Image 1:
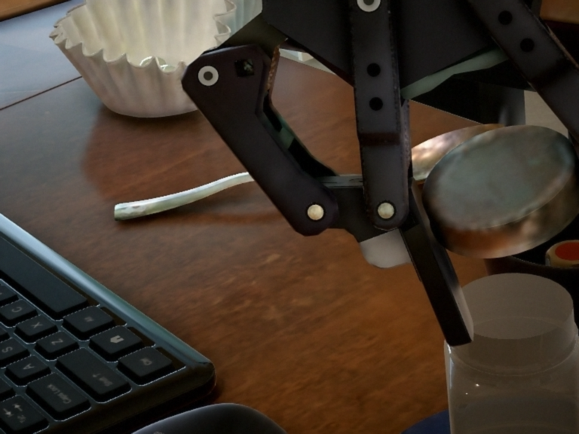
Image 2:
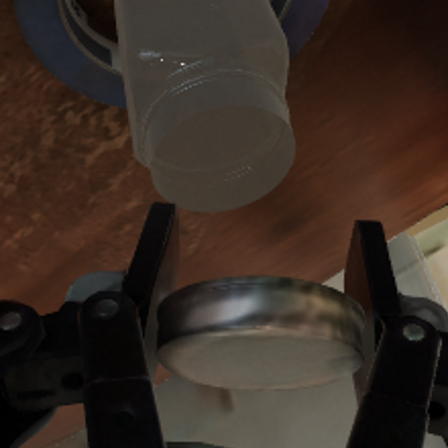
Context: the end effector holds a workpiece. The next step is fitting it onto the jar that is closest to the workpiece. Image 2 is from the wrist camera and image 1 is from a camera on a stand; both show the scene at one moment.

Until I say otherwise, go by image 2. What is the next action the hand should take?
Swing the workpiece's back end 16.1 degrees right and 5.7 degrees to the near side, pivoting on its leading end. Move the workpiece 8.6 mm to the near side. Then slide it straight on.

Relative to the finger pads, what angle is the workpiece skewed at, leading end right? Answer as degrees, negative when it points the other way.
-2.2

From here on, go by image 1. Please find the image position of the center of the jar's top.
(511, 304)

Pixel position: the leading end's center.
(508, 203)

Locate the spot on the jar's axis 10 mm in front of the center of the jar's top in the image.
(509, 275)

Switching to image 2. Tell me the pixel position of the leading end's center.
(260, 318)

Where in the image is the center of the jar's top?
(224, 163)

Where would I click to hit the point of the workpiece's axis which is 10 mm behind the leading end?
(259, 362)

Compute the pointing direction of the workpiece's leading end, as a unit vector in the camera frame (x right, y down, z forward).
[0.03, -0.88, 0.48]

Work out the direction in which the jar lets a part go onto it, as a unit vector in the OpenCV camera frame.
[-0.24, -0.78, 0.57]

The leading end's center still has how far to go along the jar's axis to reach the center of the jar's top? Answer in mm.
39.3 mm

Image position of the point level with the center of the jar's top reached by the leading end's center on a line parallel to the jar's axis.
(224, 187)

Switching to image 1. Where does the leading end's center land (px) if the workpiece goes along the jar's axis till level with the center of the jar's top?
(514, 320)
